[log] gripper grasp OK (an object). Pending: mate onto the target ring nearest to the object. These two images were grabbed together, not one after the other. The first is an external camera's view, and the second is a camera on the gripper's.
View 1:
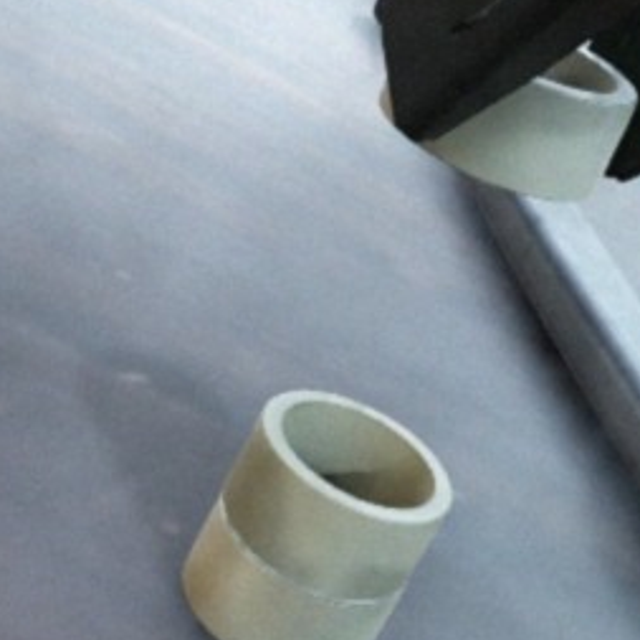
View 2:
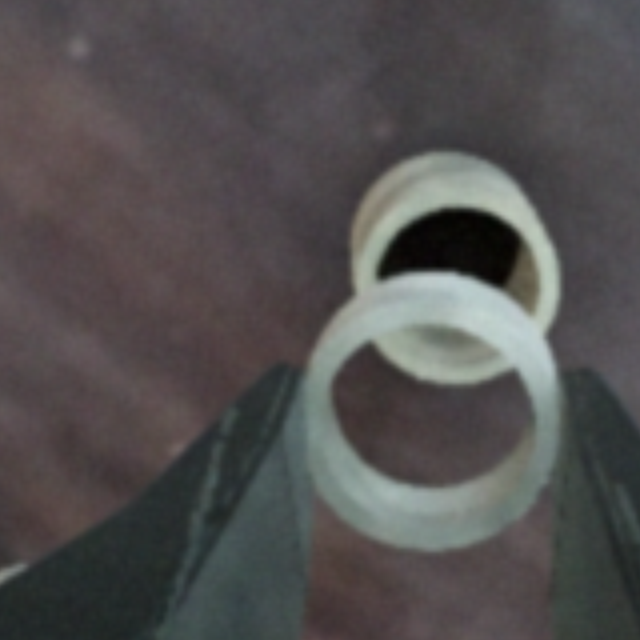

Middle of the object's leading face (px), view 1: (487, 144)
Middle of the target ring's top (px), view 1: (359, 453)
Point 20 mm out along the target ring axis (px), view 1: (450, 289)
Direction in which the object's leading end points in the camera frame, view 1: [-0.38, 0.83, 0.40]
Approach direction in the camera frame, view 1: [-0.46, 0.81, 0.36]
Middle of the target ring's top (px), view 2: (457, 287)
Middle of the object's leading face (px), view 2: (432, 392)
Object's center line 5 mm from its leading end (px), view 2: (430, 410)
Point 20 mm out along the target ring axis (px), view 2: (471, 345)
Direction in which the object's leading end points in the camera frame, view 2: [-0.01, -0.28, 0.96]
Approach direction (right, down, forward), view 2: [-0.09, -0.31, 0.95]
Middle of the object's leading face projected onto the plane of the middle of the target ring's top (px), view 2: (416, 283)
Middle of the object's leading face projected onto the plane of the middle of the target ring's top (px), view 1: (323, 447)
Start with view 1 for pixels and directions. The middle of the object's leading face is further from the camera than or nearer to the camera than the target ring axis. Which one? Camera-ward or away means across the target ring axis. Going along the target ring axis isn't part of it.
Nearer
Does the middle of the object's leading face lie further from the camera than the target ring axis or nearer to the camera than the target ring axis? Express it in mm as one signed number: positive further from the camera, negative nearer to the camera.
-2.6
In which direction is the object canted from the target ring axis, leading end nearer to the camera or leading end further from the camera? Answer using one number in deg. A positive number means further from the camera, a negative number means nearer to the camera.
2
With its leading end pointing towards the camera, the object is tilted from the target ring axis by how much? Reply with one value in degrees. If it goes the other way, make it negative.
-2
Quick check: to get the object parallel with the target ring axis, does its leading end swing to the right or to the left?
Left
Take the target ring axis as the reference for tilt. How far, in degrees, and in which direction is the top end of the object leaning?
5° to the left
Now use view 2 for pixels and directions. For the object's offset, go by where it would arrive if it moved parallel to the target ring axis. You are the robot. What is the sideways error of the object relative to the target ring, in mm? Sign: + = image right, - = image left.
-4.1 mm
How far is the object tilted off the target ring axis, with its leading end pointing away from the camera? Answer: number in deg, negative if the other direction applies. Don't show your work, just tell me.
3
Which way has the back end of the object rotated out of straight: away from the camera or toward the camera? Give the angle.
Toward the camera, 3°
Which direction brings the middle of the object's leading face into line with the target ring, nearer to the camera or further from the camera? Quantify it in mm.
Further, 1.3 mm
